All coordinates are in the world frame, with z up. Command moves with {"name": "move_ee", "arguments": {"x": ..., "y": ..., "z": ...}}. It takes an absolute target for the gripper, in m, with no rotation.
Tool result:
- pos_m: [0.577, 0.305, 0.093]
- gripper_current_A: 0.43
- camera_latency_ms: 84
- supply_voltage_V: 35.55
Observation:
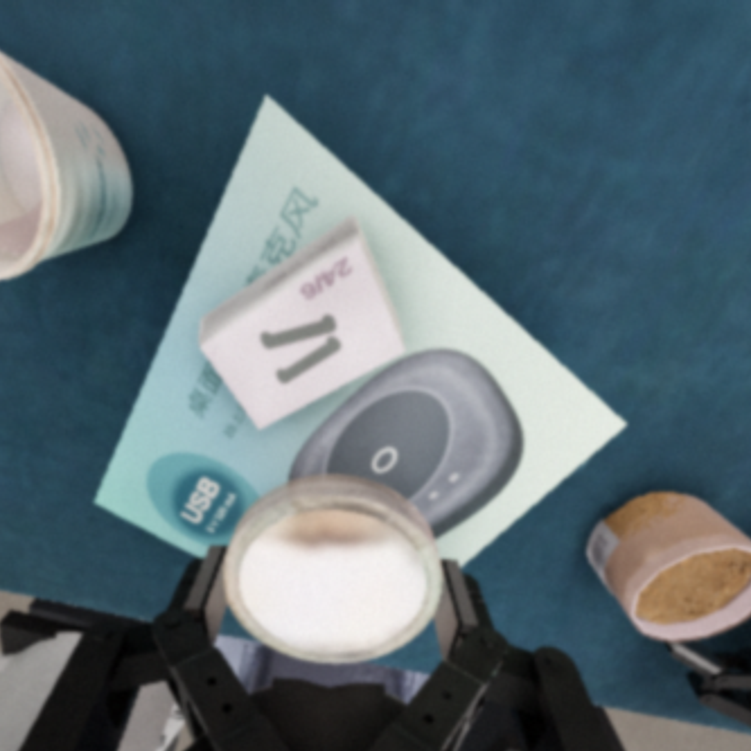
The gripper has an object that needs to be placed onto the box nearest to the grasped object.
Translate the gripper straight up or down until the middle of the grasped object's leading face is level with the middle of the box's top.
{"name": "move_ee", "arguments": {"x": 0.577, "y": 0.305, "z": 0.063}}

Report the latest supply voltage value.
35.55 V
